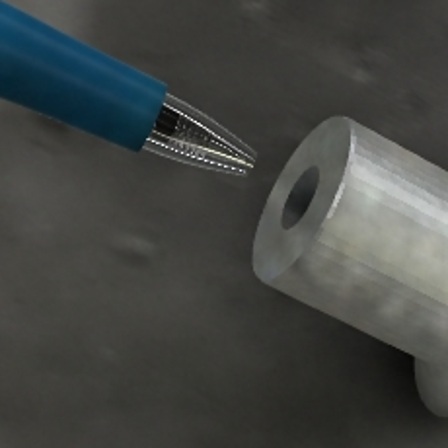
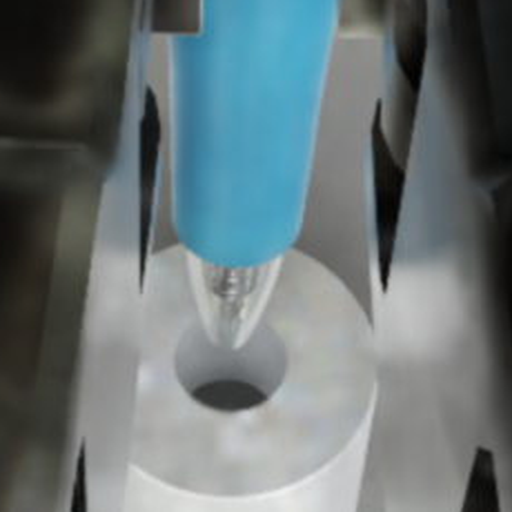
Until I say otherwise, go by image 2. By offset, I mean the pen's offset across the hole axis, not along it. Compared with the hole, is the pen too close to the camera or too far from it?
Too close

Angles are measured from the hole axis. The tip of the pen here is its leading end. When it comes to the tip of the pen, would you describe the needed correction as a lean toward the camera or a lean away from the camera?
Away

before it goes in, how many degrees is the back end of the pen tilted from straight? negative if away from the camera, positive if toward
-7°

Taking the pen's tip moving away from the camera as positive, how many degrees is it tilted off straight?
-7°
